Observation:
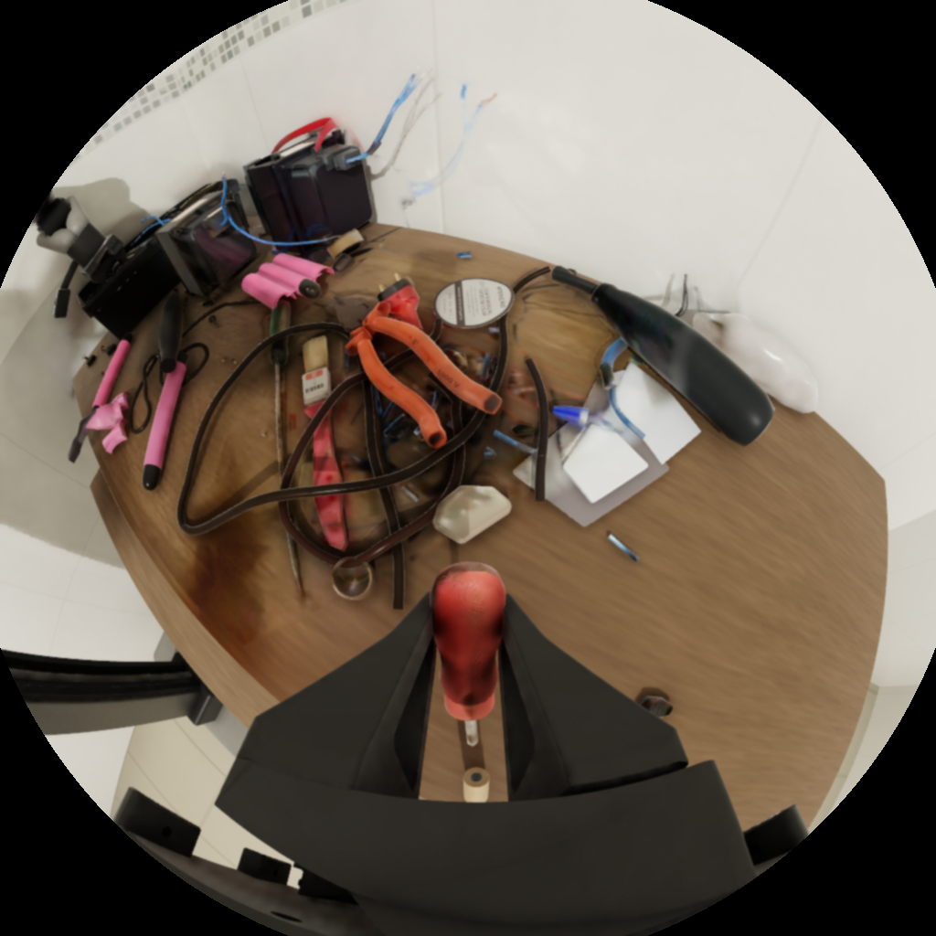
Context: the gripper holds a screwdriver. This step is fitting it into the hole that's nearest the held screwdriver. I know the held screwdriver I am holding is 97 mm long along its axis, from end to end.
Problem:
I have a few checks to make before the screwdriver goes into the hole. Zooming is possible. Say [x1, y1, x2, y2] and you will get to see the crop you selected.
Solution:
[420, 700, 520, 800]
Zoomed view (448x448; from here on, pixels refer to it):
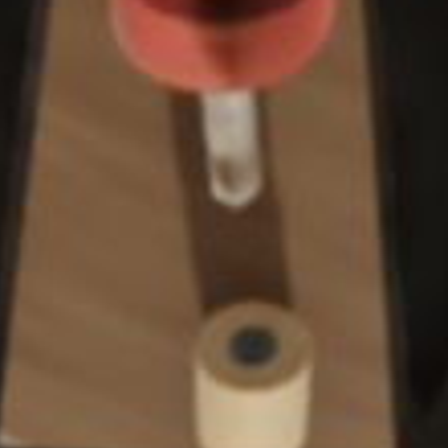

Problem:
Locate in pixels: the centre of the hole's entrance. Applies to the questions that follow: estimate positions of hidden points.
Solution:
(253, 346)

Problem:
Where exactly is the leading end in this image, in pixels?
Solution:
(237, 200)

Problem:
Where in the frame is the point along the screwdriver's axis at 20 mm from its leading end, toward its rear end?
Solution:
(235, 100)

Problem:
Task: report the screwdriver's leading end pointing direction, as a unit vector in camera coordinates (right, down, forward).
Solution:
[0.02, 0.97, 0.26]

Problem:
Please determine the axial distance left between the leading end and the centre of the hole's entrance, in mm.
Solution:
23.9

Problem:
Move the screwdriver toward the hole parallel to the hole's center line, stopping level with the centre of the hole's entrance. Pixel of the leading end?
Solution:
(237, 307)

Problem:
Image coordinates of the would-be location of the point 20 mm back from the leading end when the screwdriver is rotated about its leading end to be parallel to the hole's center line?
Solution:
(237, 89)

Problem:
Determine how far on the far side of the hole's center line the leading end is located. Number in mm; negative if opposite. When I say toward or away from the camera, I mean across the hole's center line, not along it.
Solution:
5.4

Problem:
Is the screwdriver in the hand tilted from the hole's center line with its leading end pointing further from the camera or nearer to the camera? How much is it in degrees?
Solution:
4° further

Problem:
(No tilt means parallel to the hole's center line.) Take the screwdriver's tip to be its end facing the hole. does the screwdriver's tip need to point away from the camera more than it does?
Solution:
no
